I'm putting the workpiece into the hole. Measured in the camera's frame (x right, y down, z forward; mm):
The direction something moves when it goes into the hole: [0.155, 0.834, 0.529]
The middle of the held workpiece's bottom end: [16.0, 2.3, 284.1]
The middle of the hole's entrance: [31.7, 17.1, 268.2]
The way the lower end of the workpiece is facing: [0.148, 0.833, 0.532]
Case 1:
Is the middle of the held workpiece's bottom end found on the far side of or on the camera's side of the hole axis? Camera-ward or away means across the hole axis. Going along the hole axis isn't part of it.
far side

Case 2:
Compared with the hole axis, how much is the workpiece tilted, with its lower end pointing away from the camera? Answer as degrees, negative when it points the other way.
0

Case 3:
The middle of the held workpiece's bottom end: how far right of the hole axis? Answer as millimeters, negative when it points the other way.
-14.8

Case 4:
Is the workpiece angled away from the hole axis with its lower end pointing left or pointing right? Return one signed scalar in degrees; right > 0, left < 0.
0
